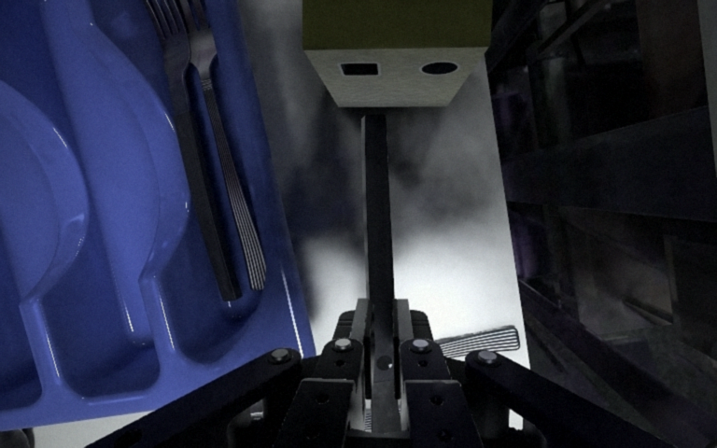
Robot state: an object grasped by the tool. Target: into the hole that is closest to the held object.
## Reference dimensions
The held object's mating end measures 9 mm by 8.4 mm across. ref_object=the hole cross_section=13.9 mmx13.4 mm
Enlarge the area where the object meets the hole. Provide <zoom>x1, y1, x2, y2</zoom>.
<zoom>310, 20, 480, 190</zoom>
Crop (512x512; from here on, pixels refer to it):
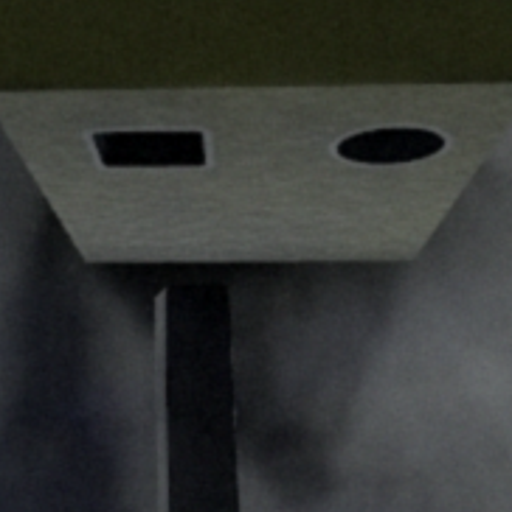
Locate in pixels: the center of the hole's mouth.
x=150, y=149
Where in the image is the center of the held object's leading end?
x=191, y=289
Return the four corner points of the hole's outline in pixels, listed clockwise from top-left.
x=90, y=131, x=202, y=130, x=206, y=166, x=104, y=167
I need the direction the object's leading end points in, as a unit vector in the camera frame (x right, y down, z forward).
[-0.05, -0.99, -0.14]
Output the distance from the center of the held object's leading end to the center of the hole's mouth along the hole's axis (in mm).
18 mm
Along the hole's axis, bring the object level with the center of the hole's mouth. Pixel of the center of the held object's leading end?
x=194, y=149
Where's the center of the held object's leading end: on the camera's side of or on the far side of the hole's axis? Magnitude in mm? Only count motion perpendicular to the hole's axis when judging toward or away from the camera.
0 mm
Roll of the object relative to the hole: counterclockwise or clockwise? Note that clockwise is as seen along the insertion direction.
clockwise
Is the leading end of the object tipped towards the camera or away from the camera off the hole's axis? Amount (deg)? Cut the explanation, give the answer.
towards, 2.3 deg
